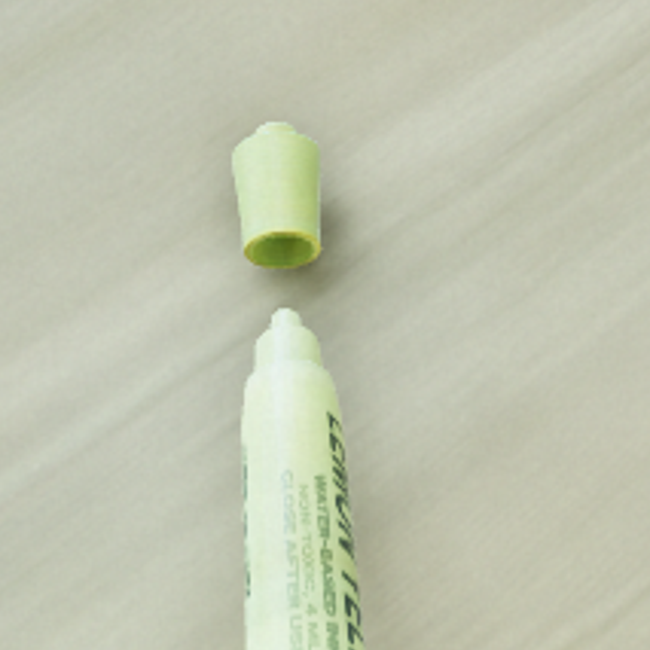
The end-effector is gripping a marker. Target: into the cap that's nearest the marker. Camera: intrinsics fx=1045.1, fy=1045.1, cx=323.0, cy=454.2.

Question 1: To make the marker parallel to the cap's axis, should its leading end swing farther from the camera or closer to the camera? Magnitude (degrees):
Closer, 19 degrees

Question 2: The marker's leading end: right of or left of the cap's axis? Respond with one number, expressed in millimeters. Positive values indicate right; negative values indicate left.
-0.2

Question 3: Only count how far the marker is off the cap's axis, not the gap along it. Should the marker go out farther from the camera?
Yes
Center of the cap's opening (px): [282, 251]
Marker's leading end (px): [285, 310]
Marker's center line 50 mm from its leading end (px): [299, 534]
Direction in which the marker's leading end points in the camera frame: [-0.07, -0.80, 0.59]
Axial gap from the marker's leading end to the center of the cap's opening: 17.4 mm
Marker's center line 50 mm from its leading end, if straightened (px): [300, 570]
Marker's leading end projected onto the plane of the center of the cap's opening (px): [280, 229]
